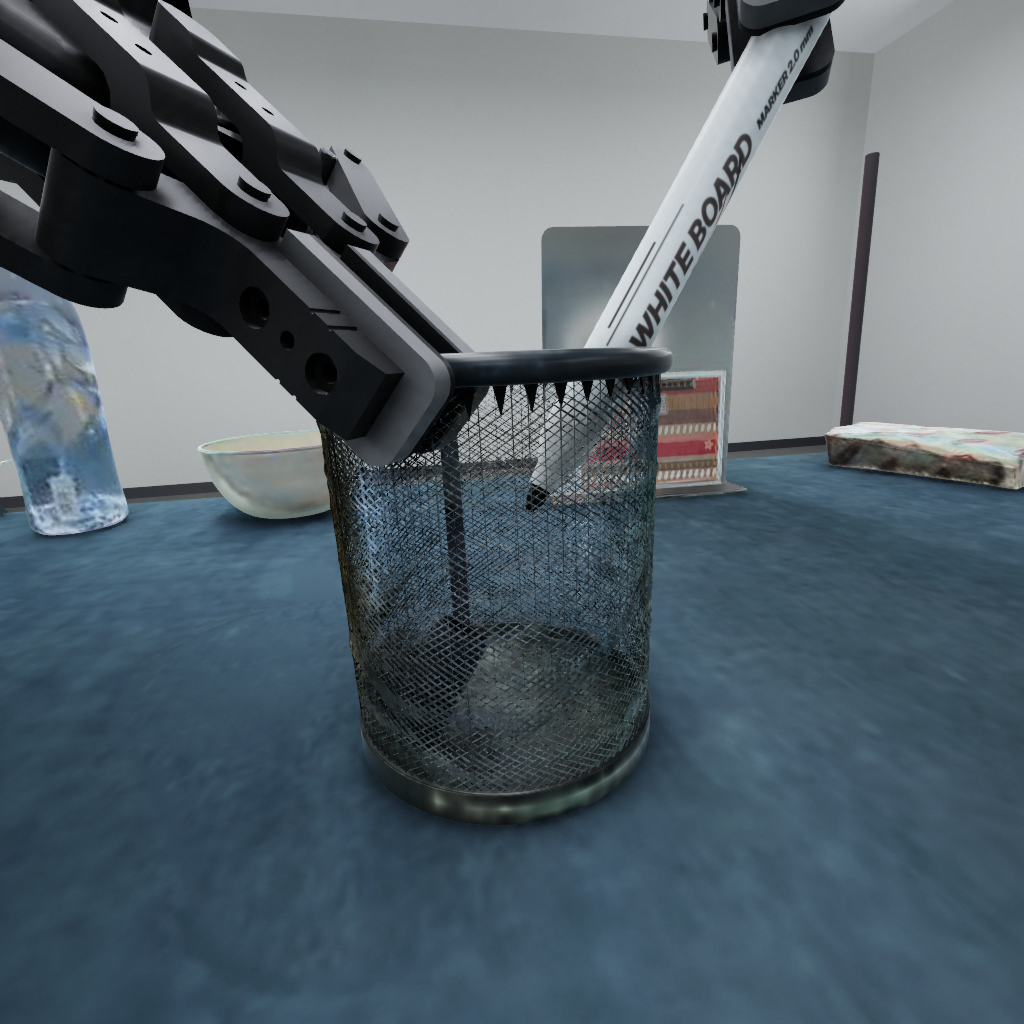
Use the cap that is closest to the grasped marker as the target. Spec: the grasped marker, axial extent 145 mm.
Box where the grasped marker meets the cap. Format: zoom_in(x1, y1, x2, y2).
zoom_in(270, 280, 710, 720)
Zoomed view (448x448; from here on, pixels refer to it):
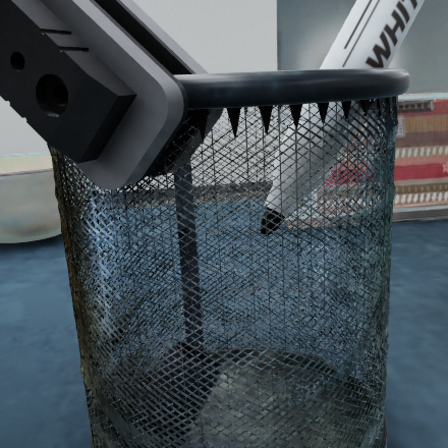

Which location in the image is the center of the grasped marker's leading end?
[263, 235]

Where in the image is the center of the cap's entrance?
[198, 355]

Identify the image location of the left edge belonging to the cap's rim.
[175, 343]

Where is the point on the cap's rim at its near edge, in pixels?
[195, 361]

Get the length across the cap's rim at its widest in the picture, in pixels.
51

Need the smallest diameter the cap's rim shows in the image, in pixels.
12

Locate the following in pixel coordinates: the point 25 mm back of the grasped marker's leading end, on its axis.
[315, 138]

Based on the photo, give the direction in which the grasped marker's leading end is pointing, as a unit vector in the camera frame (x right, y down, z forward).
[-0.48, 0.88, -0.02]

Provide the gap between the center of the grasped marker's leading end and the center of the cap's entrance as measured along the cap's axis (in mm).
34.2

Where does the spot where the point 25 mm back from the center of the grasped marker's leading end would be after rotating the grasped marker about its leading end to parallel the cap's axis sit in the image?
[315, 138]

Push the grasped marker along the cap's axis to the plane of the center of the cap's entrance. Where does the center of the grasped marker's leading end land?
[192, 367]

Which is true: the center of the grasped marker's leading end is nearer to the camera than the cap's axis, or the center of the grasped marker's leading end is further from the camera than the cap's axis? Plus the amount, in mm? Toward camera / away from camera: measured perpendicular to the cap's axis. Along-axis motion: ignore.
12.6 mm nearer
